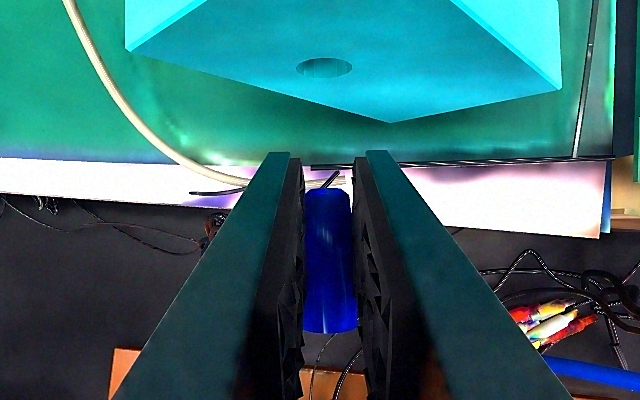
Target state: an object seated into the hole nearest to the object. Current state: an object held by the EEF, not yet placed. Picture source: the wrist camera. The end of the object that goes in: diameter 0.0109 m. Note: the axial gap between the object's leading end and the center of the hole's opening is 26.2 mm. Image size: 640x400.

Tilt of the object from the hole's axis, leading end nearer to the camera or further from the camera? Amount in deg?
Nearer, 1°
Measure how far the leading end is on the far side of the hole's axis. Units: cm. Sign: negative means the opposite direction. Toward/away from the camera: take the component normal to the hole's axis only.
-0.73
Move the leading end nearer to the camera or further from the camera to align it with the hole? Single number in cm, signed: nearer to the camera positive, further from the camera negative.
-0.73
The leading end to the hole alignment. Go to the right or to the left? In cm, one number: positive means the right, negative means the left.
0.01
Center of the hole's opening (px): (324,68)
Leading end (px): (326,188)
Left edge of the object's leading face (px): (302,189)
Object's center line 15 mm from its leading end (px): (327,266)
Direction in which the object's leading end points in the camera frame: [-0.02, -1.00, 0.02]
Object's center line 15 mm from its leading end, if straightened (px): (327,266)
